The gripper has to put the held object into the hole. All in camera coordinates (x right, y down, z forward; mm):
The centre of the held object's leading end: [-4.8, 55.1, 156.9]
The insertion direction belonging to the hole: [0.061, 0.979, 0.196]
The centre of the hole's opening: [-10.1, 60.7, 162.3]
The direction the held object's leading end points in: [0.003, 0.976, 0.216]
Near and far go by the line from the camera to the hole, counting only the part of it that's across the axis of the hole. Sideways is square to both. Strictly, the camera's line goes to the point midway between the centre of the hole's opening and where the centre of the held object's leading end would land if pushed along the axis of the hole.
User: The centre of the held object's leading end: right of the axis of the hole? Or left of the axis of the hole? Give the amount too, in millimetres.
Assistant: right, 5.3 mm
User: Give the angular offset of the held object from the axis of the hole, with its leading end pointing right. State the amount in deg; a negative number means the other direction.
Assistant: -3.2
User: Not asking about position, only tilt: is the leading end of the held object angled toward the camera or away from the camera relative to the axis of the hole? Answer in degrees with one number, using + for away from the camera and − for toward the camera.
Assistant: +1.5
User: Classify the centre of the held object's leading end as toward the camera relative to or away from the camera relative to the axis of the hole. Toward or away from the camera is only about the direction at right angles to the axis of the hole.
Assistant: toward
